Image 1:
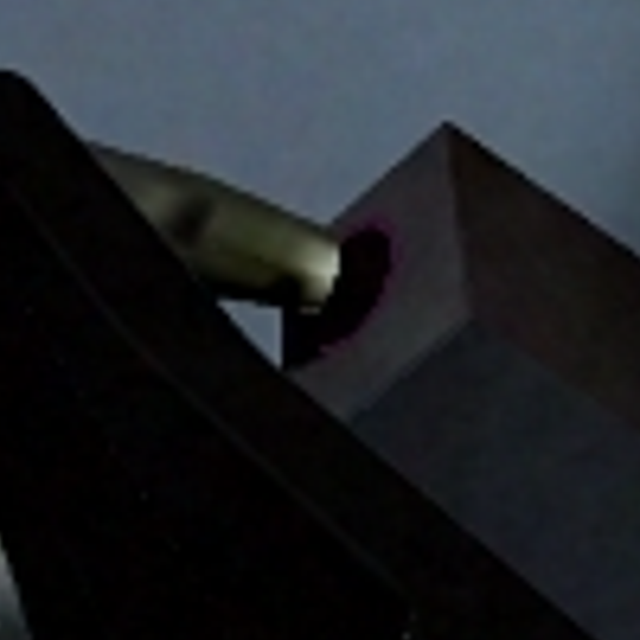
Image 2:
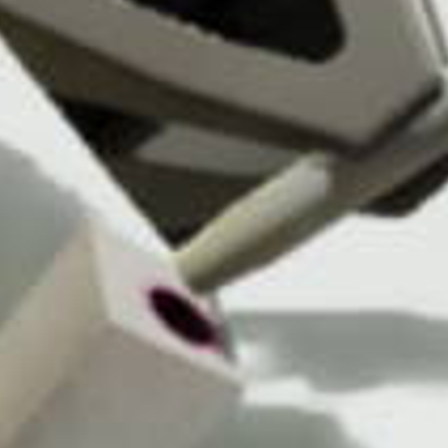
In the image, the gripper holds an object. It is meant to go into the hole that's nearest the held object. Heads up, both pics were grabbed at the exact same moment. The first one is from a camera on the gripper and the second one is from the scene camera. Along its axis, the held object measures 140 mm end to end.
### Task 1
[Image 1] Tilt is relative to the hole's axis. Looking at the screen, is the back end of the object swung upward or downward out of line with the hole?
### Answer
downward
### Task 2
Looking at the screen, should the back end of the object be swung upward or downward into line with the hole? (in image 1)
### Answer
upward
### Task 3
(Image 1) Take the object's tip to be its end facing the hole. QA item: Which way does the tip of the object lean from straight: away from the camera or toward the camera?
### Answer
The tip leans 11° toward the camera.
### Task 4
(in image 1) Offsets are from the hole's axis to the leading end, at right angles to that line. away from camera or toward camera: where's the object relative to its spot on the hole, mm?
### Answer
toward camera, 3.1 mm
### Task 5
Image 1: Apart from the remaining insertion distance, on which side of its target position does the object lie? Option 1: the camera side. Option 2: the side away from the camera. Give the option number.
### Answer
1
